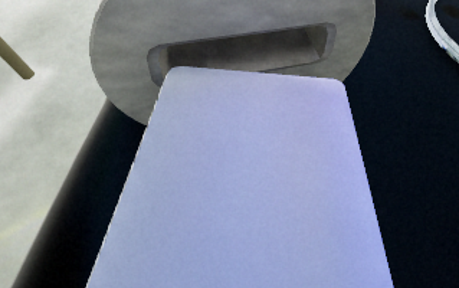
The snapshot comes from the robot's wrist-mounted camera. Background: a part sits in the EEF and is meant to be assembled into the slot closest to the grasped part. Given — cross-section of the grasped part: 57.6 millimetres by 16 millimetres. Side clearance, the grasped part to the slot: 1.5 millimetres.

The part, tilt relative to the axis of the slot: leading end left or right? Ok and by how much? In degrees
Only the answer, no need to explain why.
right, 14.3°
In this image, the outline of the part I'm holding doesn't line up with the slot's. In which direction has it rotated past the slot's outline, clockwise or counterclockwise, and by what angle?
Clockwise, 4.3°.
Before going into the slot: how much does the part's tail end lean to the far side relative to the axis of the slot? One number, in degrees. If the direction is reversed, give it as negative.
-5.9
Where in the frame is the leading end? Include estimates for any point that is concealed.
[257, 84]
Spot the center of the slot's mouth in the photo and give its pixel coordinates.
[248, 54]
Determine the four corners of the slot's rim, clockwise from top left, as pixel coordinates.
[155, 47], [330, 24], [322, 60], [164, 86]
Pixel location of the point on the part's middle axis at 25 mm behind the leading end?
[253, 154]
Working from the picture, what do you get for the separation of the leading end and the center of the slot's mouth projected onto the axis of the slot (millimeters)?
13 mm
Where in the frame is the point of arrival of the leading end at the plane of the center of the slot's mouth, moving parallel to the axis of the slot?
[249, 57]
